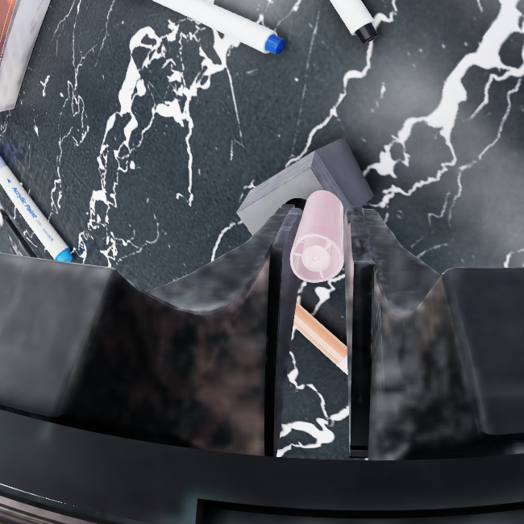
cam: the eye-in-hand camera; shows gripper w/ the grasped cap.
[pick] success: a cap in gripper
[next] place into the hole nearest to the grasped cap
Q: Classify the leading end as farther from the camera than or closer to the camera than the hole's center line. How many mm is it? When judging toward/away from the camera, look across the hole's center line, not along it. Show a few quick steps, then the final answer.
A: Leading end at (323, 208), hole at (299, 219)
Gap along the axis ≈ 2.5 mm
Pushed straight in, it lands at (323, 206)
Its miss has a component of 17.1 px closer to the camera
Scale that way ≈ 3.05 px/mm
Offset = 17.1 / 3.05 = 5.6 mm
So: Closer, 5.6 mm
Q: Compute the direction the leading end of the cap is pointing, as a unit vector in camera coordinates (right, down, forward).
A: [-0.01, -0.26, 0.97]
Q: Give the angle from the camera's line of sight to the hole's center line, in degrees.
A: 20 degrees
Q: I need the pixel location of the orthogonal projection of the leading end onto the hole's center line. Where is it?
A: (299, 221)
